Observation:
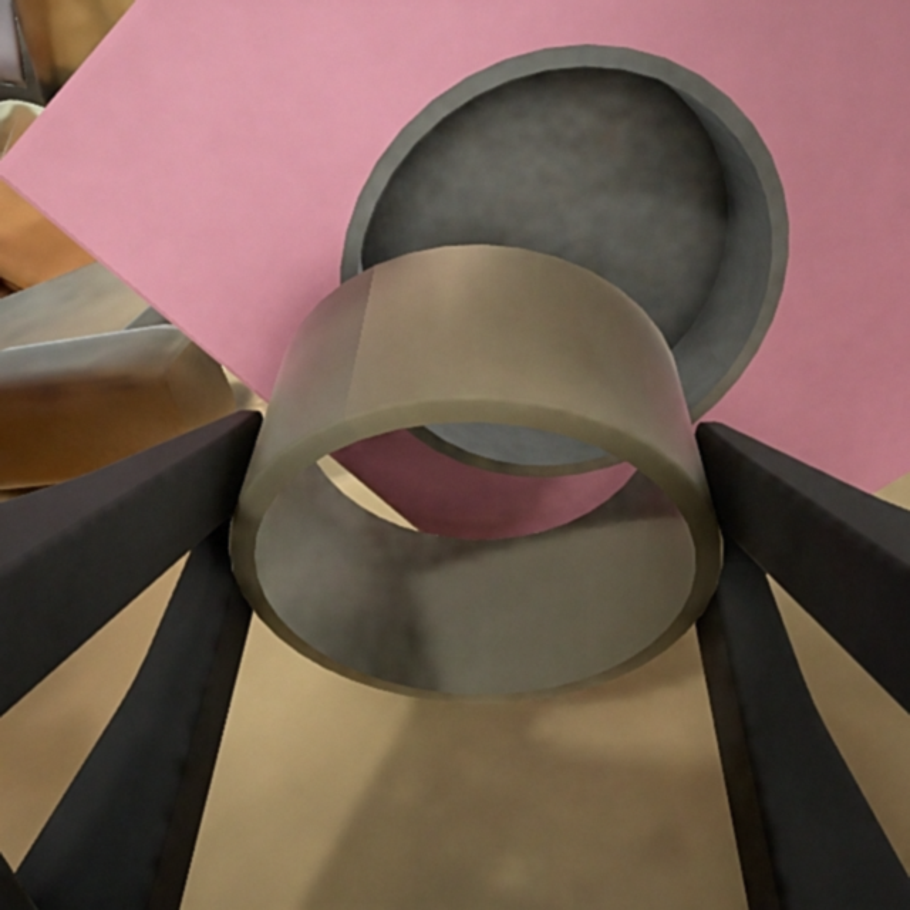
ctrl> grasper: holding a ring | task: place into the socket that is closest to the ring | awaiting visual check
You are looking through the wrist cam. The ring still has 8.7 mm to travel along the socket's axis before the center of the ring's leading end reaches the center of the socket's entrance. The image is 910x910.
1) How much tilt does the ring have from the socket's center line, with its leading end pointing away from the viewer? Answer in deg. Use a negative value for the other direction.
-8
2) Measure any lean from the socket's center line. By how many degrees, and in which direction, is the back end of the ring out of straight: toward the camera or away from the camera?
8°, away from the camera
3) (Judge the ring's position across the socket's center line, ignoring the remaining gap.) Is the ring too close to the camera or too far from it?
Too far
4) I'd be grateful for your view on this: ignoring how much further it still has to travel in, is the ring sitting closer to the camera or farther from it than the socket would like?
farther
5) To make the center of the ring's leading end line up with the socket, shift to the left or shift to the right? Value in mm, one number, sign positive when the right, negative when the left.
17.2
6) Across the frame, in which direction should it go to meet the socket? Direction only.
right
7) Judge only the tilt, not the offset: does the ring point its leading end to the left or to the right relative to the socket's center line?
Right
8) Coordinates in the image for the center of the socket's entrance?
(565,294)
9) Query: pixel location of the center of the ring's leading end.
(476,422)
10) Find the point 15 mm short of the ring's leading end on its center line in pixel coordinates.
(474,500)
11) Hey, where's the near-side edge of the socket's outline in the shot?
(509,80)
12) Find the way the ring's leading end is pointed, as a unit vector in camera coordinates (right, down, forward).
[0.04, -0.69, 0.72]
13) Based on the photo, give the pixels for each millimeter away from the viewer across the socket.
6.5
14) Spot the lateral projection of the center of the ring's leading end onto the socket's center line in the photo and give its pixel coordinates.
(578,320)
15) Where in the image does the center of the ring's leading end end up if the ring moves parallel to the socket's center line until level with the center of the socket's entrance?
(471,392)
